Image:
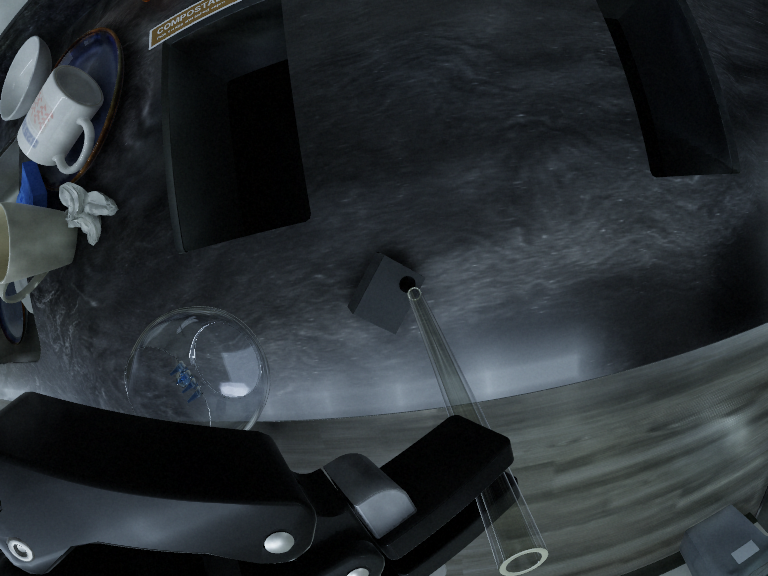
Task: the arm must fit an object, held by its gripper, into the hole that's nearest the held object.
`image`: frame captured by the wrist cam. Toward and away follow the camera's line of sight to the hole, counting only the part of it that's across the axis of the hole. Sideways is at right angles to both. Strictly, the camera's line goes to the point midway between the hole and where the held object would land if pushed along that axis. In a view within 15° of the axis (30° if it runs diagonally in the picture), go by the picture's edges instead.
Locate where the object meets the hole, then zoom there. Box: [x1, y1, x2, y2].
[370, 250, 470, 350]
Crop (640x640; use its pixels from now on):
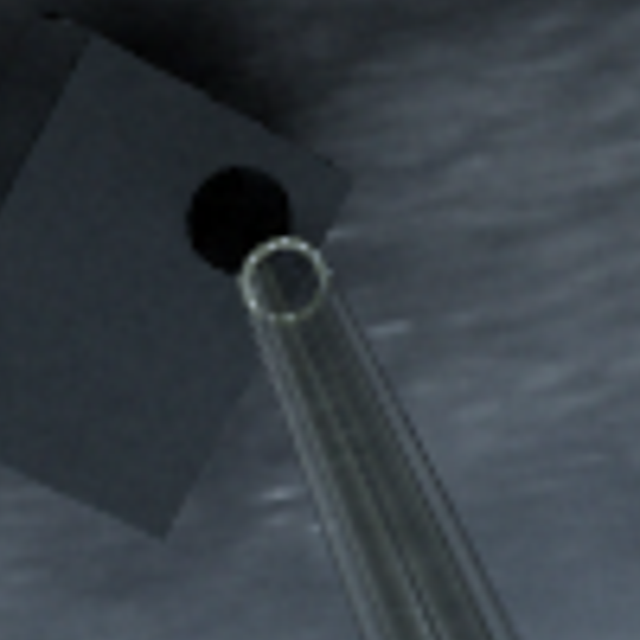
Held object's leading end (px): (284, 281)
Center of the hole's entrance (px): (240, 220)
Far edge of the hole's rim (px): (285, 243)
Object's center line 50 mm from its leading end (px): (344, 421)
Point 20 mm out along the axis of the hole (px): (298, 247)
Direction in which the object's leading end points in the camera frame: [-0.03, -0.24, 0.97]
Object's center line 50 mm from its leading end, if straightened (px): (460, 373)
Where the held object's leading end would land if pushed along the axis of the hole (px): (277, 278)
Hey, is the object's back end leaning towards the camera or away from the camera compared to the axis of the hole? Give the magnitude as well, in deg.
Towards, 8.9°
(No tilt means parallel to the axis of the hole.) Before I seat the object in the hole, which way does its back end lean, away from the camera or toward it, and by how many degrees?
Toward the camera, by 8.9 degrees.
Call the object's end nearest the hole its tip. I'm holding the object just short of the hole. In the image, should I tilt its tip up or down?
Down
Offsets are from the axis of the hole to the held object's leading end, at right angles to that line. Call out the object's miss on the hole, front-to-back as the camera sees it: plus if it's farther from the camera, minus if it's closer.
+7.1 mm
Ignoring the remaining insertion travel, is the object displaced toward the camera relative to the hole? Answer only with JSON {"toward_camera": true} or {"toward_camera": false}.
{"toward_camera": false}
